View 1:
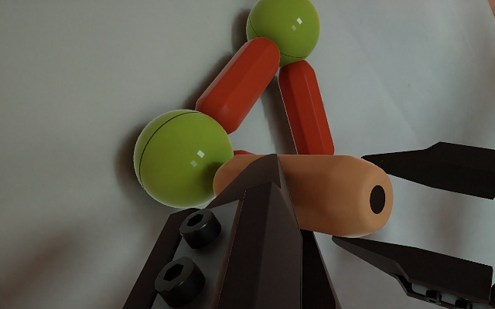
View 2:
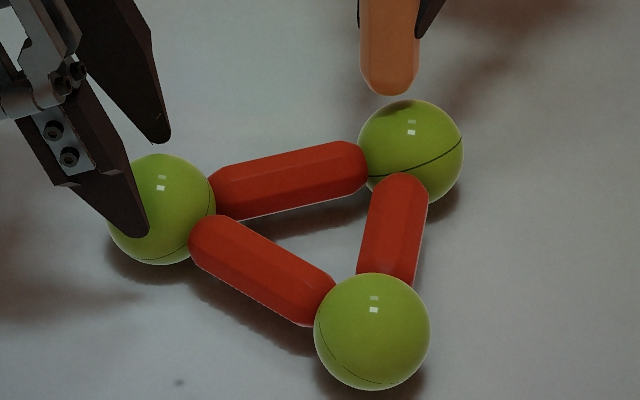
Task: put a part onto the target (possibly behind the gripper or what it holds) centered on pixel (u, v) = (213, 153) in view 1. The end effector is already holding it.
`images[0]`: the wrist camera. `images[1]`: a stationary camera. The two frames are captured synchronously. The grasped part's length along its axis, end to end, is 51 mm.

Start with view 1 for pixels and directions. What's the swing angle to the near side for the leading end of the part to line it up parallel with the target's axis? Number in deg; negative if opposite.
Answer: 2
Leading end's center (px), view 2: (389, 86)
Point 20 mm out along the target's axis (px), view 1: (256, 145)
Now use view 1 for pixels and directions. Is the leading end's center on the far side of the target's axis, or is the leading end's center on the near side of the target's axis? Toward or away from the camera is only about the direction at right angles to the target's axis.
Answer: Far side
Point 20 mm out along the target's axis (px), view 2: (416, 60)
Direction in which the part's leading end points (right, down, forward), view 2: [0.01, 0.82, 0.57]
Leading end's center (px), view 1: (229, 183)
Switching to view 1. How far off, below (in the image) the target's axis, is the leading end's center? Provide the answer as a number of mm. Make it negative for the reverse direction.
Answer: 10.2
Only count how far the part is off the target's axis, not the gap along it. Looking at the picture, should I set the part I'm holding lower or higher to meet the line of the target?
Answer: higher
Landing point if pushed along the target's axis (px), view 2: (389, 96)
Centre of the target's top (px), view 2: (412, 110)
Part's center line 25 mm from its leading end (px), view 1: (287, 190)
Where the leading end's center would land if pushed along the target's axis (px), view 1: (221, 184)
